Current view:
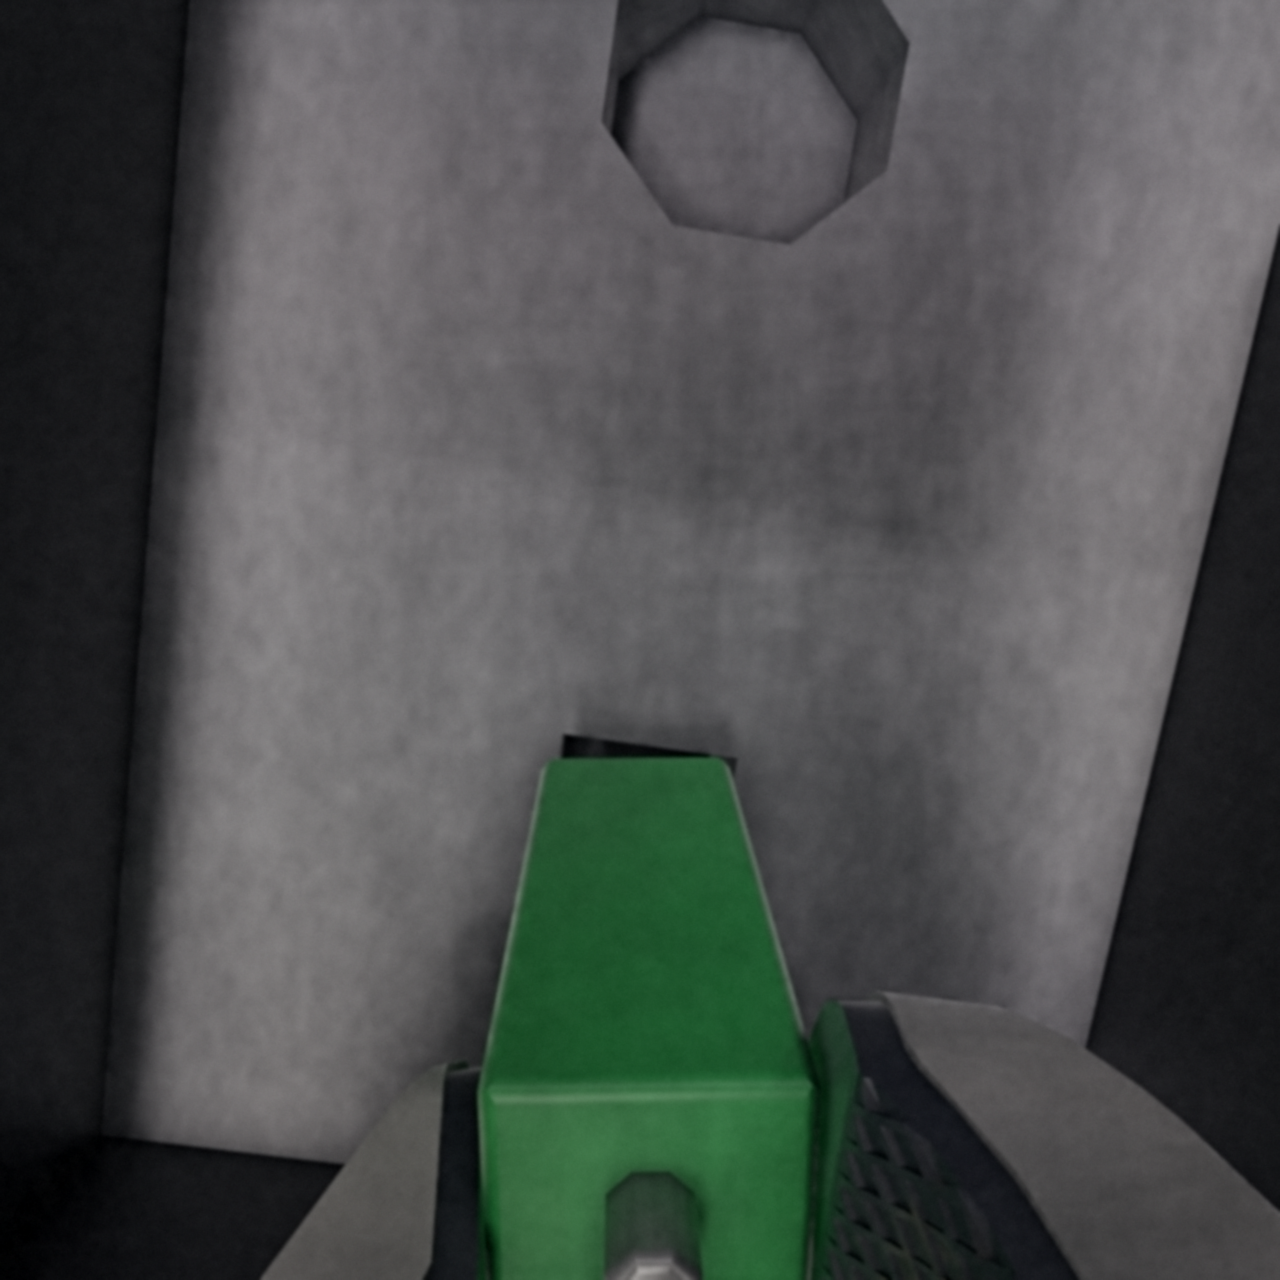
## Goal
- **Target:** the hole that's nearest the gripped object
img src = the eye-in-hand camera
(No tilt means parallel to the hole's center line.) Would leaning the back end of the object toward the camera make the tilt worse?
No

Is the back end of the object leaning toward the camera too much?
No

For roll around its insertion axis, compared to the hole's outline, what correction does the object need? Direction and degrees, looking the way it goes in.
Clockwise 9°

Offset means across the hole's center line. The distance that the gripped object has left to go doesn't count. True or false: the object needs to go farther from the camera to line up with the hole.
True

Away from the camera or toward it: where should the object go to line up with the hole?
Away from it

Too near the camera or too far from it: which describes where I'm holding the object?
Too near the camera.
